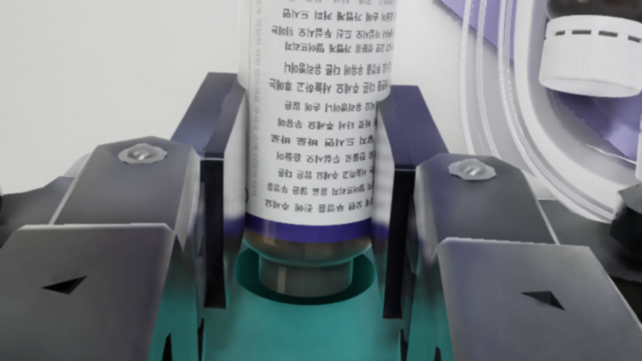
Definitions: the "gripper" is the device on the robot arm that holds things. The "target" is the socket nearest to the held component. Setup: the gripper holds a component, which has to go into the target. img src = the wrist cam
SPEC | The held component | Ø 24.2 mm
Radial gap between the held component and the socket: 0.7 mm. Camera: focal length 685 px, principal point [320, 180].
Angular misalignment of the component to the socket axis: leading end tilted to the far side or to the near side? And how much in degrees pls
Near side, 5°
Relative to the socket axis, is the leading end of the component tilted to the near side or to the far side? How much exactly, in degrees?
Near side, 5°
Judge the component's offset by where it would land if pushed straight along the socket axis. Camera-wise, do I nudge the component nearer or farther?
farther
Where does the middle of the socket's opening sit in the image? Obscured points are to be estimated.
[304, 268]
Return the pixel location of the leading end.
[305, 276]
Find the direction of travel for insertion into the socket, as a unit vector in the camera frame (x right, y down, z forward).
[-0.05, 0.94, 0.35]
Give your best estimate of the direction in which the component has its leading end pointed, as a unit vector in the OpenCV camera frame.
[-0.05, 0.96, 0.27]
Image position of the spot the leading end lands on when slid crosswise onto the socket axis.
[304, 263]
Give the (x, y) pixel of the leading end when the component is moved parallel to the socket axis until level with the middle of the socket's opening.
[305, 281]
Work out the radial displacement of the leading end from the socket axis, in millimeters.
4.8 mm
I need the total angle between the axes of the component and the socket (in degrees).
5°
